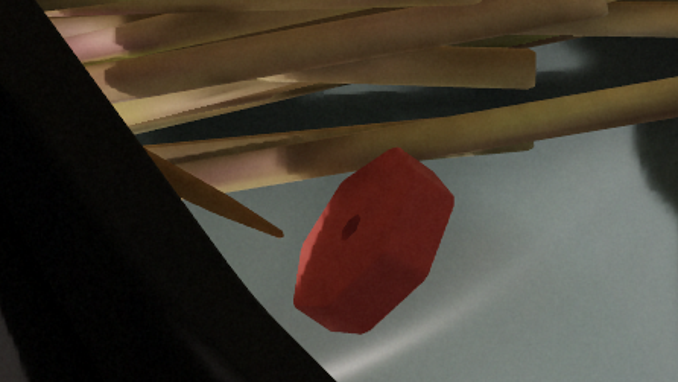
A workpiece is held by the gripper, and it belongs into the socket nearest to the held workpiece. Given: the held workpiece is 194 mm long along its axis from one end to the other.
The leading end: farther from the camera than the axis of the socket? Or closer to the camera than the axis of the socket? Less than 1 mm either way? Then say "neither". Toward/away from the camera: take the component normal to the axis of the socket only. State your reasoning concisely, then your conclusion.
Leading end at [284, 236], socket at [350, 227]
Gap along the axis ≈ 3.0 mm
Pushed straight in, it lands at [313, 256]
Its miss has a component of 14.1 px farther from the camera
Scale that way ≈ 4.86 px/mm
Offset = 14.1 / 4.86 = 2.9 mm
Answer: farther

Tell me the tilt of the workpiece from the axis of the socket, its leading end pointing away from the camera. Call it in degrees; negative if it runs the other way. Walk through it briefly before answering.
If it were straight, the workpiece would be seen about 69° from end-on
It's seen about 63° from end-on
Its back end leans 69 - 63 = 6° closer to the camera, so its leading end points farther from the camera
Answer: 6

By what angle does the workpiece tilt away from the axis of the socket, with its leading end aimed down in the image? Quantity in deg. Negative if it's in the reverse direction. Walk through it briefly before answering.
Leading end at [284, 236]
10 mm back along its center line: [180, 183]
If it were straight, that would be at [183, 168]
The difference has a component of 14.3 px down in the image
At about 12.98 px/mm, that's 14.3 / 12.98 = 1.1 mm
Its back end leans asin(1.1 / 10) = 6° that way, so its leading end points up in the image
Answer: -6

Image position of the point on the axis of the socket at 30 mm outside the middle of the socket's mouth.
[36, 11]

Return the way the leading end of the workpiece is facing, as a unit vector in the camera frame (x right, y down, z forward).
[0.83, 0.44, 0.34]

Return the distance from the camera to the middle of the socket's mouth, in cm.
14.5 cm
